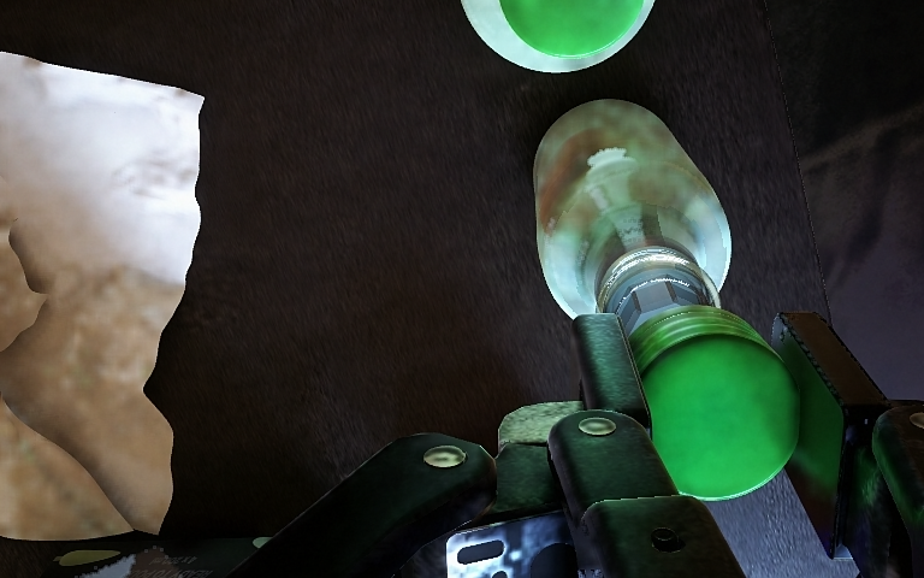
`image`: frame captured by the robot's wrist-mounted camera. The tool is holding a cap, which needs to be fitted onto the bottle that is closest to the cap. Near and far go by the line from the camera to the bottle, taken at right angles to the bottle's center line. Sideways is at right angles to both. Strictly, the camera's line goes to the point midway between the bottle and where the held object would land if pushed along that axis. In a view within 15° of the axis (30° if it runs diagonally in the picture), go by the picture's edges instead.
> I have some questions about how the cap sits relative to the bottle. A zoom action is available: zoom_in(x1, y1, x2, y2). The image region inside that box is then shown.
zoom_in(510, 90, 920, 500)
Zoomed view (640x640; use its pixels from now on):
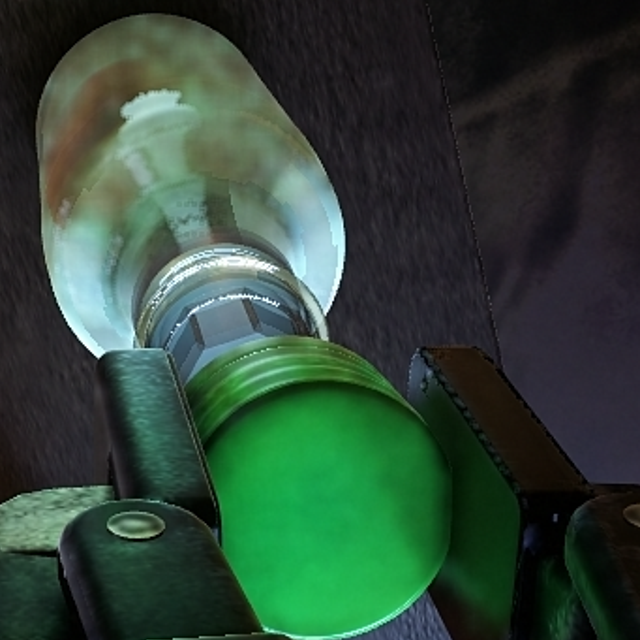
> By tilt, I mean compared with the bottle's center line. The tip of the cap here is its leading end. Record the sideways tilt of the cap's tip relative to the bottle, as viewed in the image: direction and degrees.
Left, 4°
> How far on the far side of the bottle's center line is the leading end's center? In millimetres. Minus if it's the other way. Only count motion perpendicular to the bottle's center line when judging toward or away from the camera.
-6.9
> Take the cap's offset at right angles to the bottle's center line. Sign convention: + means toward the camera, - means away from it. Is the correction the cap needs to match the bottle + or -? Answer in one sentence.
The correction is -.
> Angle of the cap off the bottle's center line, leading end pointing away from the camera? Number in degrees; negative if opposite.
5
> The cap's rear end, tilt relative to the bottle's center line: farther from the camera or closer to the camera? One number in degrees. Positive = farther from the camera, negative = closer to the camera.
-5
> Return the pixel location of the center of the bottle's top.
[249, 401]
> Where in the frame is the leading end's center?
[283, 457]
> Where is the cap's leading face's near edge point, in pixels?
[240, 343]
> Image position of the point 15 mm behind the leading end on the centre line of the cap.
[313, 505]
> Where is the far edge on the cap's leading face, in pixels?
[325, 568]
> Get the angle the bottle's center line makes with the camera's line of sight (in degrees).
23°
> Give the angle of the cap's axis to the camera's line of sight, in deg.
20°
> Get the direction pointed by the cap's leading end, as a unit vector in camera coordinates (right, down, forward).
[0.03, -0.21, 0.98]
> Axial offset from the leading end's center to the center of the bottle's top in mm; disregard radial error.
32.7 mm
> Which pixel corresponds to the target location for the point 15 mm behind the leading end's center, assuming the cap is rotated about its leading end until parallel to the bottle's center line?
[308, 522]
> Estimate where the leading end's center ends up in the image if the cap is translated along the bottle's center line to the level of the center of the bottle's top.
[242, 348]
